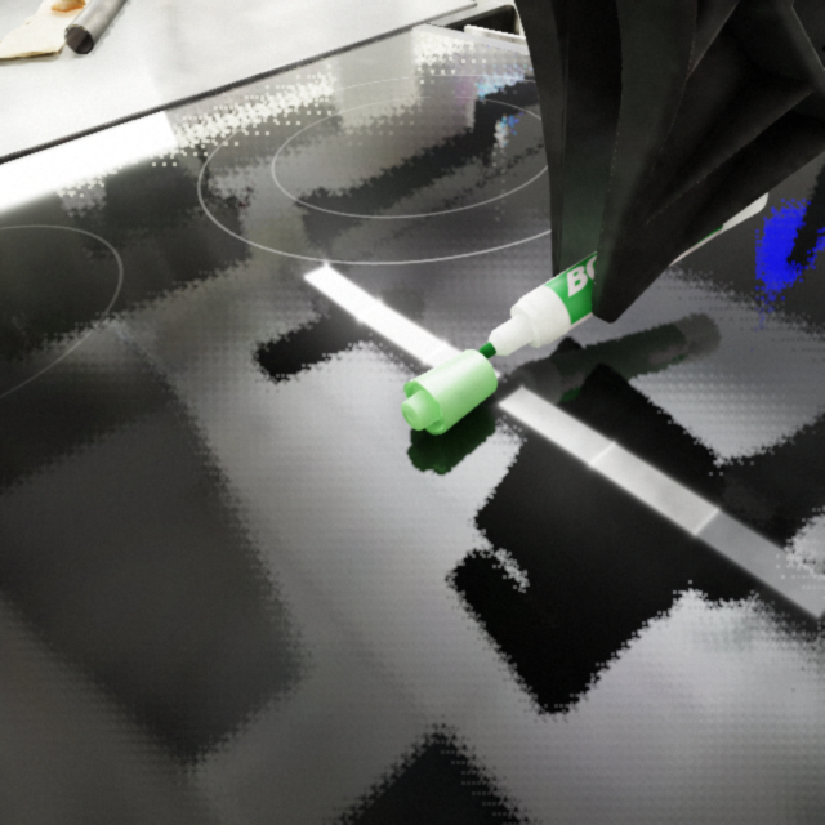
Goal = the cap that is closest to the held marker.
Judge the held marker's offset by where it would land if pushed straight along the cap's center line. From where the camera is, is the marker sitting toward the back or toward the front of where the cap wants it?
back

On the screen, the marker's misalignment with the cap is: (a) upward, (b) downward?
(a) upward

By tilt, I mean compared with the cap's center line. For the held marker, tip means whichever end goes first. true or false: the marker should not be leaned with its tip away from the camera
true

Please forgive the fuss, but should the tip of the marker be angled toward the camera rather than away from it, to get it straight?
Yes

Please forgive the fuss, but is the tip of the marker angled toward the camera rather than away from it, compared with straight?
No
